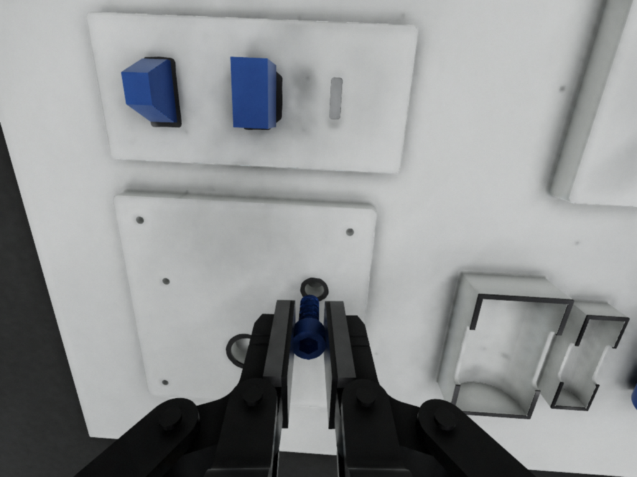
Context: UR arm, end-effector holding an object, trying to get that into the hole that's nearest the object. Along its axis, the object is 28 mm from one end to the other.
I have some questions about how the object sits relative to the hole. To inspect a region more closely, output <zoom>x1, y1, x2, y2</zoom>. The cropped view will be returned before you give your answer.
<zoom>250, 260, 350, 360</zoom>
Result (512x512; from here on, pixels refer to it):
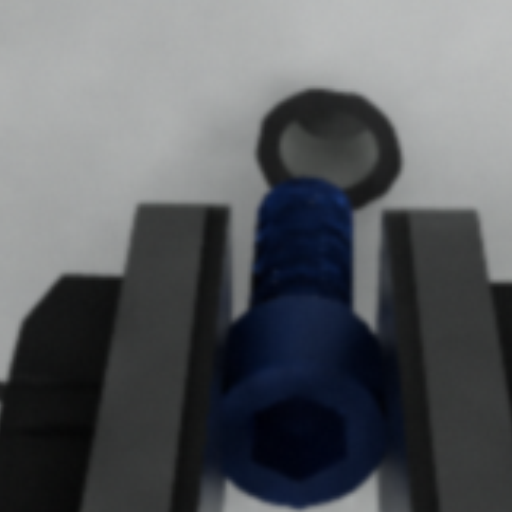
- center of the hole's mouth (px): x=328, y=152
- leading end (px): x=304, y=214
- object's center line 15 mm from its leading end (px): x=303, y=322
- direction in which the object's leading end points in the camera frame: [-0.02, -0.38, 0.93]
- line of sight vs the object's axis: 33°
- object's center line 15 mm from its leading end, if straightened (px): x=291, y=318
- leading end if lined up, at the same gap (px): x=323, y=198
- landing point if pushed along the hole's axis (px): x=310, y=167
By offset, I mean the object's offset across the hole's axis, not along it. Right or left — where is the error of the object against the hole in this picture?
Left
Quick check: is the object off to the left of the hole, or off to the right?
It's off to the left.
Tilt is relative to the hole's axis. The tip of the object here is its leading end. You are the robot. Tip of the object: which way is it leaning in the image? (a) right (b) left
b
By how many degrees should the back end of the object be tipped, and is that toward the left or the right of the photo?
4°, toward the left.
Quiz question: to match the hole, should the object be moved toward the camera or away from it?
Toward it
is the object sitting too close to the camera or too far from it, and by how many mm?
too far from the camera, 2 mm
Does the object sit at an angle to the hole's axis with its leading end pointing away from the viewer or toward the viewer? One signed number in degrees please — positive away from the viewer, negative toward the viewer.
-1
